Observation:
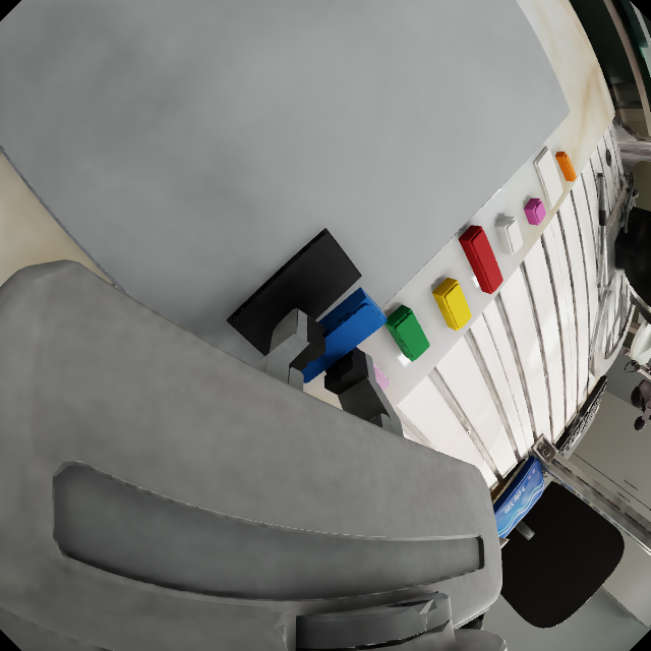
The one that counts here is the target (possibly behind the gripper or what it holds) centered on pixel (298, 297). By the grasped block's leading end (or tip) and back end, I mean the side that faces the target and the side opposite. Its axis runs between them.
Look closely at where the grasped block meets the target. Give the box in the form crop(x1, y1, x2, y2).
crop(210, 130, 520, 440)
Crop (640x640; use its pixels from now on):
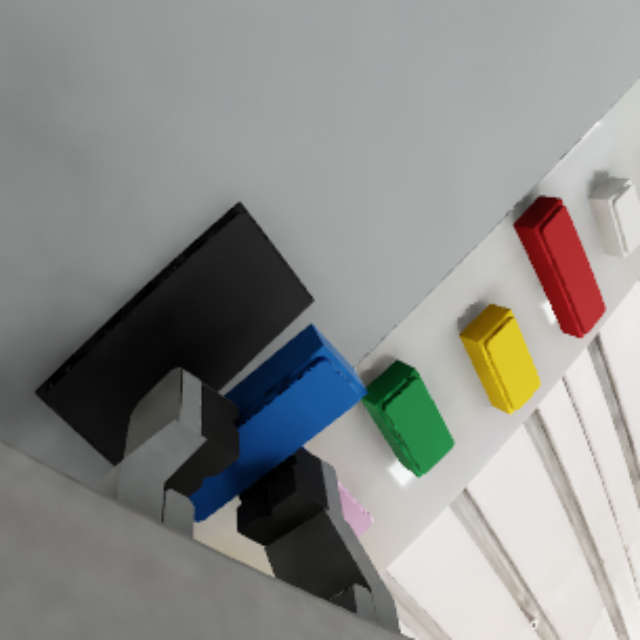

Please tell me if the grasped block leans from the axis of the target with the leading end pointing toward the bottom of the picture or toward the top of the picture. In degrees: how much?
Up, 13°

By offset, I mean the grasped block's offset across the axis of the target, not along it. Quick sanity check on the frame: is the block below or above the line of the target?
Below

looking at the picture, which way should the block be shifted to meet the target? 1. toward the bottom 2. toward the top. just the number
2

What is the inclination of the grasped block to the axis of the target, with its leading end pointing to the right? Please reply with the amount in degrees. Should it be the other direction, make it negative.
12

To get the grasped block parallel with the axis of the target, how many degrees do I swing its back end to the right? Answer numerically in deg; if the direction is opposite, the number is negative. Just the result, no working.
12

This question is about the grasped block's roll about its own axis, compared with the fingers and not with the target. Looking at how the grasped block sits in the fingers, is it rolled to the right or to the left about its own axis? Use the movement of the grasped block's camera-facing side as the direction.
Right

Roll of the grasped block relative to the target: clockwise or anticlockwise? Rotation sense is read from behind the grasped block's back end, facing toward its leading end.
Anticlockwise
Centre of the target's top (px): (184, 345)
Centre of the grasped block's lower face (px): (248, 415)
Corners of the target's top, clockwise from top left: (41, 395), (243, 207), (314, 302), (130, 477)
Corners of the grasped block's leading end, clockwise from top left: (145, 460), (311, 322), (354, 369), (194, 495)
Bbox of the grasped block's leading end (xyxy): [145, 322, 354, 495]
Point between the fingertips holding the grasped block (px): (236, 431)
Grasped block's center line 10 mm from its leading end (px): (256, 443)
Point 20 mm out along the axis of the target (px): (212, 369)
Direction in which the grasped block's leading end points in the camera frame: [-0.15, -0.55, 0.82]
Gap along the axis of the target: 16.6 mm
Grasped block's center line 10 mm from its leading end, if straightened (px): (267, 432)
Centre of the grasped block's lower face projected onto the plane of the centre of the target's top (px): (222, 392)
